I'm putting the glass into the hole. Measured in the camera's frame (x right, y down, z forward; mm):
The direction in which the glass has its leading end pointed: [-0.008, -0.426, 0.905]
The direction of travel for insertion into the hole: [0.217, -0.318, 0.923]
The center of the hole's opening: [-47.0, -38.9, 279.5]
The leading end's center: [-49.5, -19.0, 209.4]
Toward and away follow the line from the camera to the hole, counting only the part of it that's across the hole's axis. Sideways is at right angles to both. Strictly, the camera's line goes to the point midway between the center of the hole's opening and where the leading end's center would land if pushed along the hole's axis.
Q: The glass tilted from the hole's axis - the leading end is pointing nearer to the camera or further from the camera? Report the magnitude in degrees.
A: Further, 9 degrees
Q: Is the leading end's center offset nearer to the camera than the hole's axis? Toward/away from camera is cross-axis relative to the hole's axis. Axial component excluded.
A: Yes
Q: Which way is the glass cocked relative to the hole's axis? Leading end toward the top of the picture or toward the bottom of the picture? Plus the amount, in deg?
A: Up, 11 degrees
